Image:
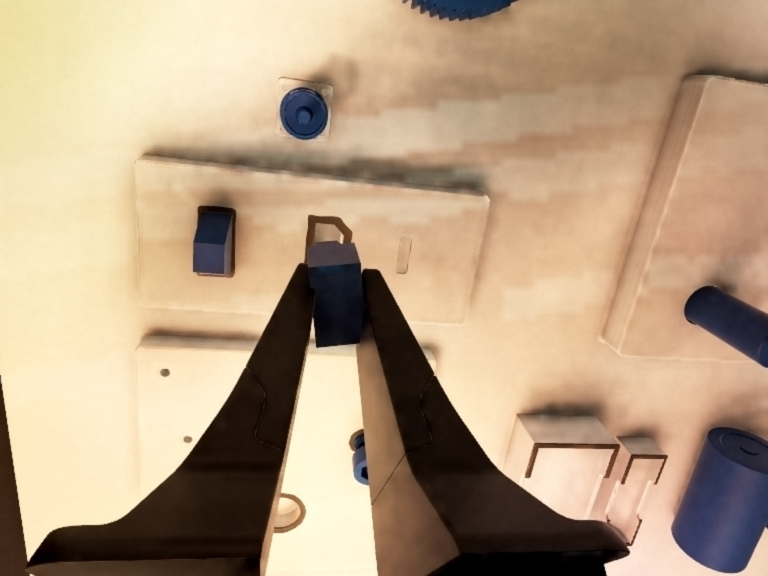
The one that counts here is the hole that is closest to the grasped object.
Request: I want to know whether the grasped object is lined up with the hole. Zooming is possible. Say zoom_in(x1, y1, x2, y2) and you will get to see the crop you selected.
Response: zoom_in(240, 150, 430, 340)
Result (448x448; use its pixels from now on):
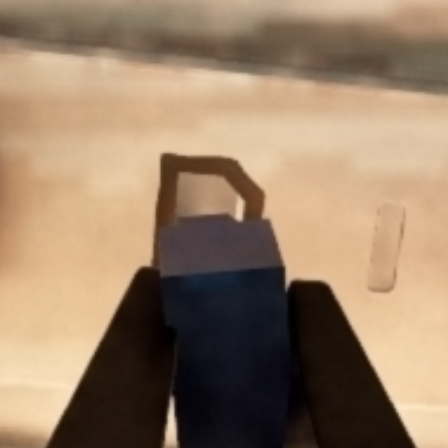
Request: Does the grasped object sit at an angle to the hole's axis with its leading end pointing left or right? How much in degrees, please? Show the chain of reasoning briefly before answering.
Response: Leading end at (217, 280)
20 mm back along its center line: (227, 344)
If it were straight, that would be at (227, 344)
The difference has a component of 0.5 px left
At about 9.58 px/mm, that's 0.5 / 9.58 = 0.1 mm
Its back end leans asin(0.1 / 20) = 0° that way
So: 0 degrees
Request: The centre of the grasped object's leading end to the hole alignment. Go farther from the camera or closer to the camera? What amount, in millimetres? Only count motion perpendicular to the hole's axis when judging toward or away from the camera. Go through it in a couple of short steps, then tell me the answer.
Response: Leading end at (217, 280), hole at (207, 236)
Gap along the axis ≈ 34.4 mm
Pushed straight in, it lands at (203, 199)
Its miss has a component of 36.4 px closer to the camera
Scale that way ≈ 6.58 px/mm
Offset = 36.4 / 6.58 = 5.5 mm
So: Farther, 5.5 mm
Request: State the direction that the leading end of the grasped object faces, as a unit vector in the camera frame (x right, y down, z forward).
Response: [-0.14, -0.37, 0.92]
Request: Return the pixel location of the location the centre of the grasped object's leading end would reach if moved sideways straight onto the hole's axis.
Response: (220, 322)
